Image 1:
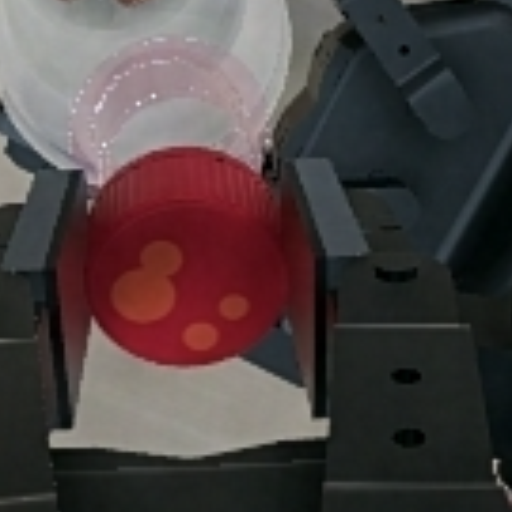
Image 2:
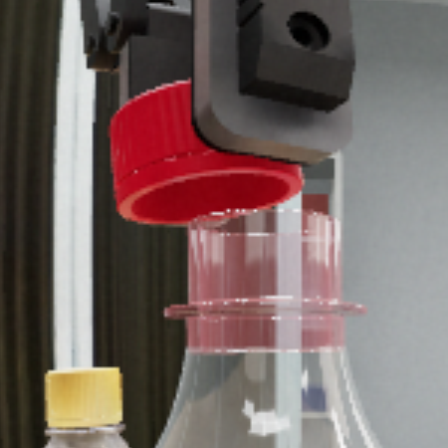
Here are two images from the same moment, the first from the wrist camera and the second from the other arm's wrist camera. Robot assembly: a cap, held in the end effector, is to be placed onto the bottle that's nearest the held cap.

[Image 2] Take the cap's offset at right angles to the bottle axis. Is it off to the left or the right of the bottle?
left
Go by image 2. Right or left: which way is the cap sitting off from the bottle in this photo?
left
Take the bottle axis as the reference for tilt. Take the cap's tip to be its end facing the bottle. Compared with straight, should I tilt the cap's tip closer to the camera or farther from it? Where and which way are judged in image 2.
Farther from the camera.
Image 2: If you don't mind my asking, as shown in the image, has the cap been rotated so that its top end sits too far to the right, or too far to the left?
Its top end sits 7° too far to the left.
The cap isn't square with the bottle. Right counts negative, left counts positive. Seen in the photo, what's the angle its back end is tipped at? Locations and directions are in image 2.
7°
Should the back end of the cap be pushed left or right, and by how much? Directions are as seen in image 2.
Right, 7°
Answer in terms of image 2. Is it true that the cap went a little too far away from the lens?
No
